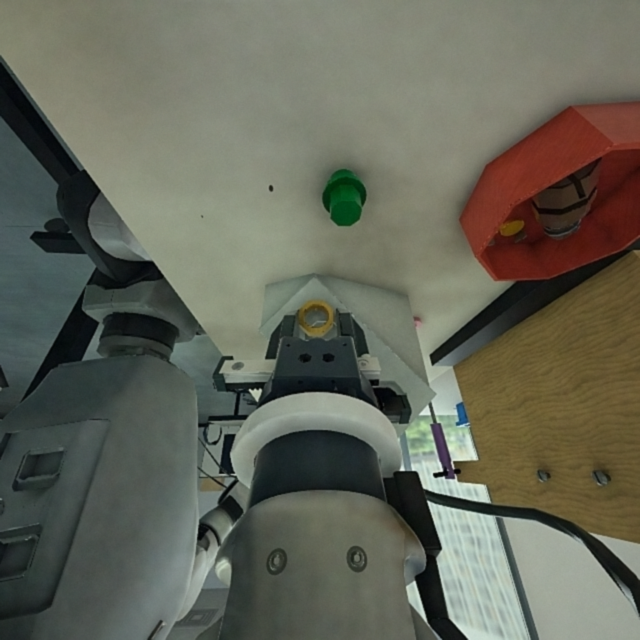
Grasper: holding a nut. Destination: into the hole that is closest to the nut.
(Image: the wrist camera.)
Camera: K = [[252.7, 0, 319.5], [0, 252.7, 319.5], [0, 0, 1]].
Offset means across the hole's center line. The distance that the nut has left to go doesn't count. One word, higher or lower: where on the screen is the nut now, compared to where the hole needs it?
higher

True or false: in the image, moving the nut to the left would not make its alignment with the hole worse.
False

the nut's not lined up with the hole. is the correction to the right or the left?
to the right

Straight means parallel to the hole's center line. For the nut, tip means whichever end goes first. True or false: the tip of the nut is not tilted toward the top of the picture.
True

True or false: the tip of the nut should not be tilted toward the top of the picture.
False
